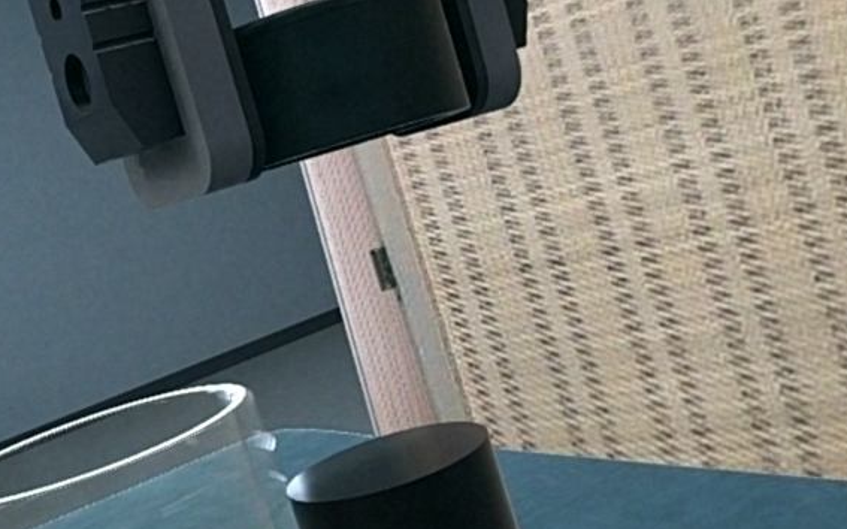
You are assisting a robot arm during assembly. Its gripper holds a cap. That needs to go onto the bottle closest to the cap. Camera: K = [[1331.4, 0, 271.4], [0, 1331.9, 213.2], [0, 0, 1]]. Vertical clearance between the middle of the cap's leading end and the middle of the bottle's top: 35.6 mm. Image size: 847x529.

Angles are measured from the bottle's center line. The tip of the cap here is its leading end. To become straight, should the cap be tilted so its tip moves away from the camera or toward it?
It should be tilted so its tip moves away from the camera.

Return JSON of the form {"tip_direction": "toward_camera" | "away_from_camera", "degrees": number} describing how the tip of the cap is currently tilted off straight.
{"tip_direction": "toward_camera", "degrees": 2}

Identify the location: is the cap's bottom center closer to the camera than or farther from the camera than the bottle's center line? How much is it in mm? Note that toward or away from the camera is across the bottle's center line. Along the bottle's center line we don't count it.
Farther, 1.0 mm

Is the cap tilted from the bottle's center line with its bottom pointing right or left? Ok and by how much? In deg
Left, 1 deg

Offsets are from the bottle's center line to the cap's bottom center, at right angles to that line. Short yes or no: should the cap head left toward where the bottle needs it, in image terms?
Yes

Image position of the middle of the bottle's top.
(386, 459)

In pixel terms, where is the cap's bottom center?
(344, 145)

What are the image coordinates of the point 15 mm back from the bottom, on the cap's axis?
(306, 19)

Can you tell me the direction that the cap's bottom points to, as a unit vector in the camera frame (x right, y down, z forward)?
[0.29, 0.96, 0.01]

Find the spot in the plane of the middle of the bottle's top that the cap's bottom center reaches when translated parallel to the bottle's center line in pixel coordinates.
(438, 441)

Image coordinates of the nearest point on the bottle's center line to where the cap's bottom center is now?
(291, 162)

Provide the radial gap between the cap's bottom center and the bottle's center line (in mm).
6.4 mm
